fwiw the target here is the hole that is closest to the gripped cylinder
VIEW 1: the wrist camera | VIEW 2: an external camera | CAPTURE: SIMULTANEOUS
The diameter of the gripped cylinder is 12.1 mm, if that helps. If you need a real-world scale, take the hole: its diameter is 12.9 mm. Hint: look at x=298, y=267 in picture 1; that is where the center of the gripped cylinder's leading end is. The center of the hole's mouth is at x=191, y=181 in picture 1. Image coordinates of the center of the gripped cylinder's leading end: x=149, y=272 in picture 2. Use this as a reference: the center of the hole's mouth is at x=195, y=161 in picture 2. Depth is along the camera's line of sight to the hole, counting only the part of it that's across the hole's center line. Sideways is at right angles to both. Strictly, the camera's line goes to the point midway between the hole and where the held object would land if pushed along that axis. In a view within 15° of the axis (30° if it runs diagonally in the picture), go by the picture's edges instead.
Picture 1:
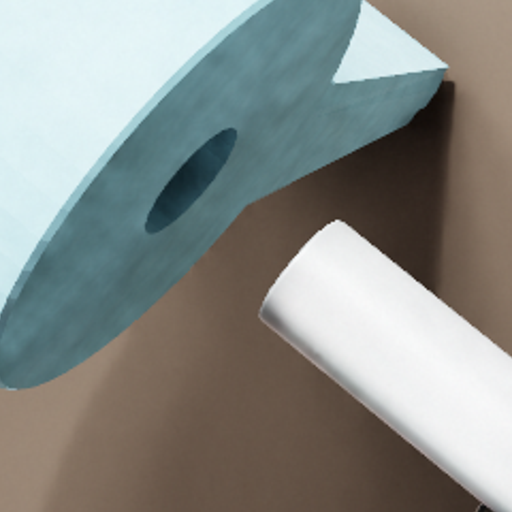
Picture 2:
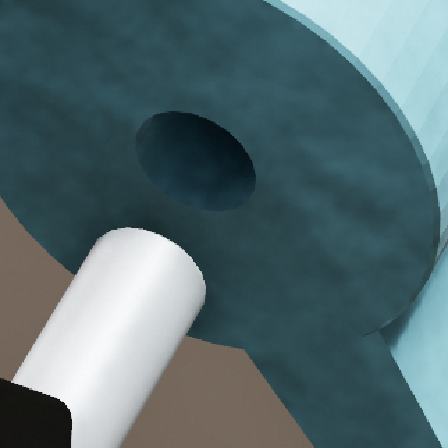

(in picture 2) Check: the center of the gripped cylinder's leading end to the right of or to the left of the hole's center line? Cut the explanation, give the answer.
right

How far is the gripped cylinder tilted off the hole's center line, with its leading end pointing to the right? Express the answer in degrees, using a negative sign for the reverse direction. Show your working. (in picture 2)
Leading end at x=149, y=272
10 mm back along its center line: x=109, y=341
If it were straight, that would be at x=108, y=341
The difference has a component of 0.7 px to the right
At about 10.4 px/mm, that's 0.7 / 10.4 = 0.1 mm
Its rear end leans asin(0.1 / 10) = 1° that way, so its leading end points to the left
So: -1

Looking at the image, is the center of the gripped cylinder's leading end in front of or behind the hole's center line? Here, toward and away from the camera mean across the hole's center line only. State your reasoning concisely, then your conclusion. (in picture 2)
Picture 2: leading end at x=149, y=272, hole at x=195, y=161
Picture 1: leading end at x=298, y=267, hole at x=191, y=181
Let g be the gap along the axis, d the offset away from picture 2's camera, and s the offset to the right in picture 2
s ≈ 1.8 mm
In picture 2 it looks 11.5 mm out along the axis: 0.75 g + 0.66 d = 11.5
In picture 1 it looks 13.2 mm out along the axis: 0.97 g + 0.22 d + 0.13 s = 13.2
Solving: g = 12.7 mm, d = 3.0 mm
So: behind

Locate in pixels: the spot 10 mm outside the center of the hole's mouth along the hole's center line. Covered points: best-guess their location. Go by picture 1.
x=271, y=246

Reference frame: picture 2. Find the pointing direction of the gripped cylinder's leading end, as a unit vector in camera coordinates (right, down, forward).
[0.37, -0.65, 0.67]

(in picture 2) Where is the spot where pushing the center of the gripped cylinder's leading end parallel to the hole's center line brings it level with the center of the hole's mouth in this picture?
x=201, y=187

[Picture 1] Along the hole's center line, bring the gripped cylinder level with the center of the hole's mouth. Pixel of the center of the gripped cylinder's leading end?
x=199, y=185
